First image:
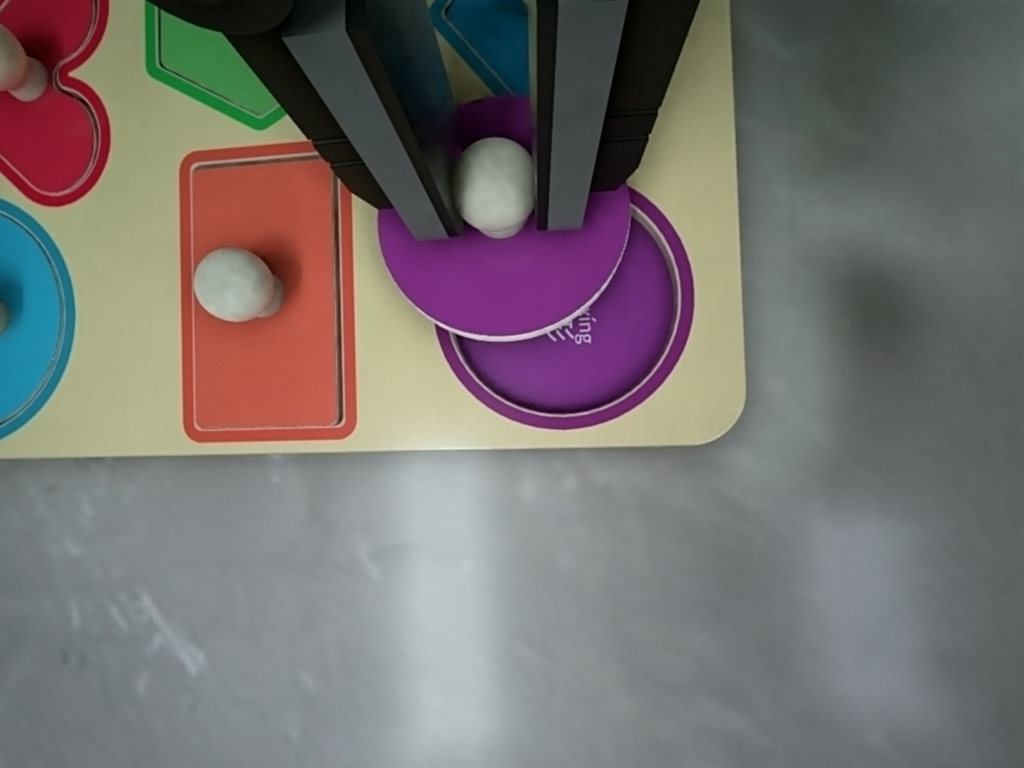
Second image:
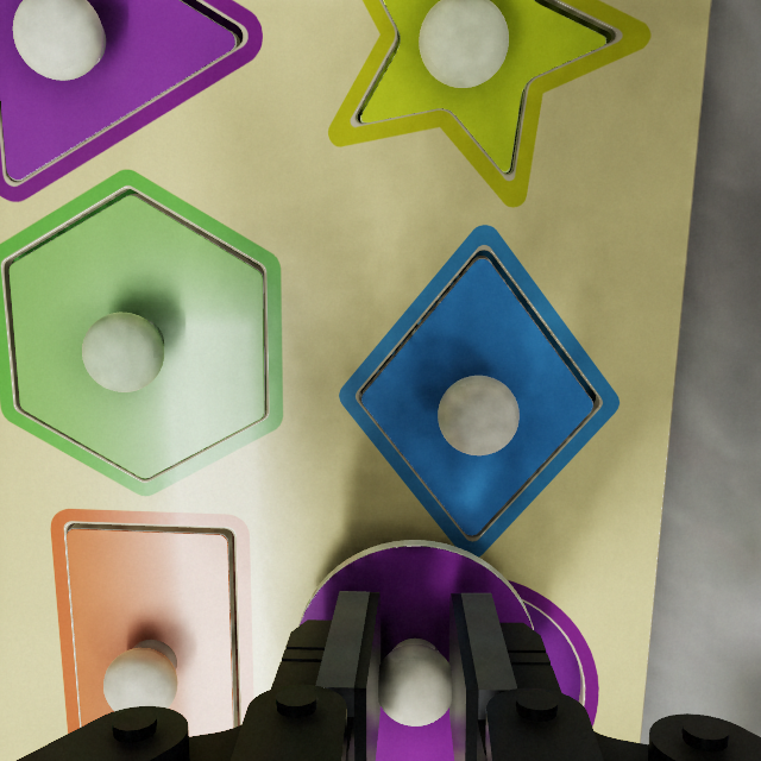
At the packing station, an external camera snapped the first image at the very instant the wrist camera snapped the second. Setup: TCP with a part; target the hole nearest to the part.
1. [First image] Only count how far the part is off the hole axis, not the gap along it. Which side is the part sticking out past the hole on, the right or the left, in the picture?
left
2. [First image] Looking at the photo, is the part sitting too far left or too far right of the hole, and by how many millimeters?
Too far left, 8.0 mm
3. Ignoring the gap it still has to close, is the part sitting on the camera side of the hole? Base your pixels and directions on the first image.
No
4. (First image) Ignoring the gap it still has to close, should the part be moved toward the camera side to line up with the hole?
Yes
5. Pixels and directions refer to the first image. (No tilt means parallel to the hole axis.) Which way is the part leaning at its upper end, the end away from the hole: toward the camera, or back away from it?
Back away from it
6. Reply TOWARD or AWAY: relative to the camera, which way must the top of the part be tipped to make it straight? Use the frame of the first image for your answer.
TOWARD
